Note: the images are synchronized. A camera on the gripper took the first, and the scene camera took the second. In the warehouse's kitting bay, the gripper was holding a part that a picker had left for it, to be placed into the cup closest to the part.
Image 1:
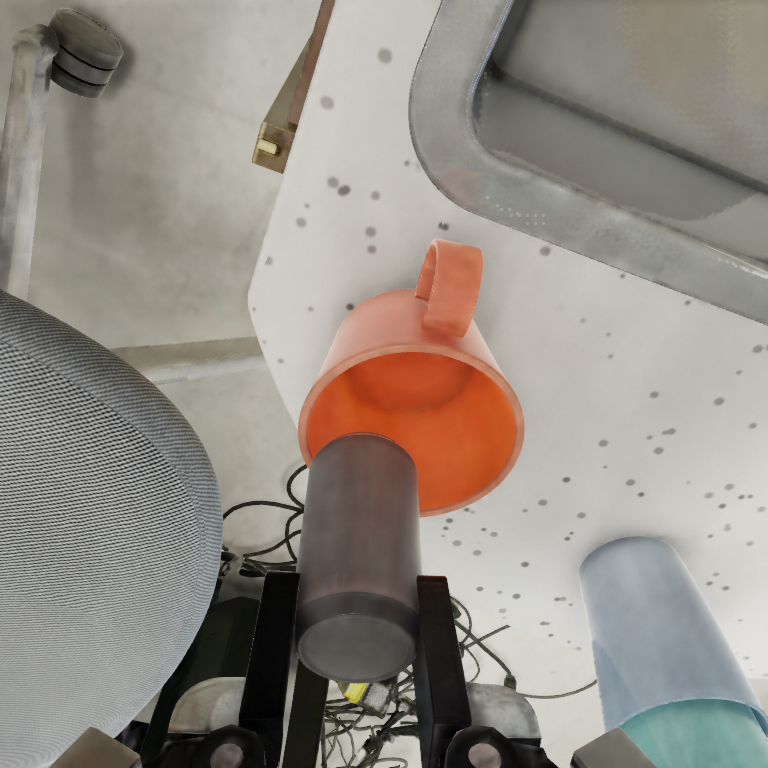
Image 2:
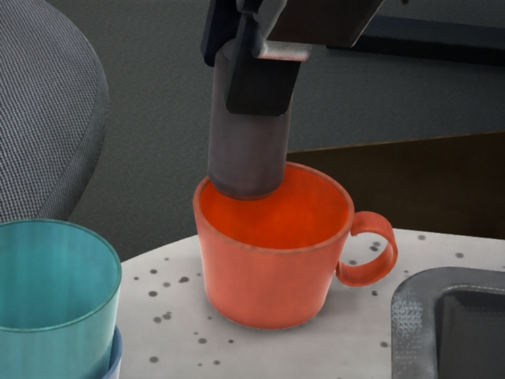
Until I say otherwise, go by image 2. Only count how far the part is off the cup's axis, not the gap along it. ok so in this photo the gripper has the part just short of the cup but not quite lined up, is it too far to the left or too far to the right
too far to the left

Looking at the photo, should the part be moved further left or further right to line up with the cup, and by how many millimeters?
Further right, 11.2 mm

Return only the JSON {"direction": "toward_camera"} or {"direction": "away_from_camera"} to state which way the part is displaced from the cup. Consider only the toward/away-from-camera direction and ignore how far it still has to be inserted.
{"direction": "away_from_camera"}
